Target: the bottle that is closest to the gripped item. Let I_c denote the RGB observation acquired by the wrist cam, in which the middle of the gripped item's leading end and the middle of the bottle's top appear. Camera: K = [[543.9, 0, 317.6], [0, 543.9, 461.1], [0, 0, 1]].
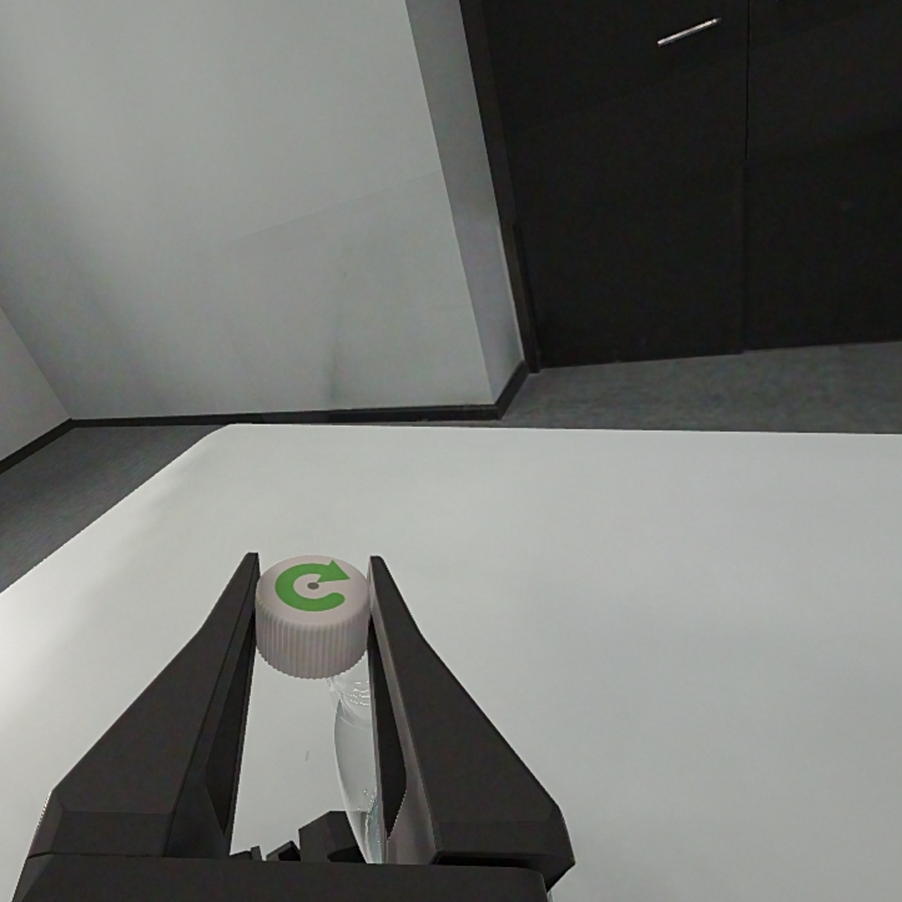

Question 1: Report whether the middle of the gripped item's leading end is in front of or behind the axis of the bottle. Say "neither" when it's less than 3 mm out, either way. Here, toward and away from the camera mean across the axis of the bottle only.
neither
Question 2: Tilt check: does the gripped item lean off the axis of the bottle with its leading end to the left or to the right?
left
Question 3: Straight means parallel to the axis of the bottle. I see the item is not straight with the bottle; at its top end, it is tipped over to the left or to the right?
It is tipped to the right.
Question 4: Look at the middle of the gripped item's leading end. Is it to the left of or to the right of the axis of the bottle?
left
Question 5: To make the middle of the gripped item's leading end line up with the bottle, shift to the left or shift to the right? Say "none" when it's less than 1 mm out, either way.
right
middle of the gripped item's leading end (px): x=311, y=635
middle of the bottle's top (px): x=364, y=643
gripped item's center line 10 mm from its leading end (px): x=312, y=606
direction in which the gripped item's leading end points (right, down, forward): [-0.03, 0.91, 0.42]
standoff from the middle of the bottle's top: 13 mm
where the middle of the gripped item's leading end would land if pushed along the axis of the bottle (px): x=327, y=666
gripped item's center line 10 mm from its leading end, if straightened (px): x=299, y=609
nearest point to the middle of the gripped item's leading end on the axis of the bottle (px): x=350, y=612
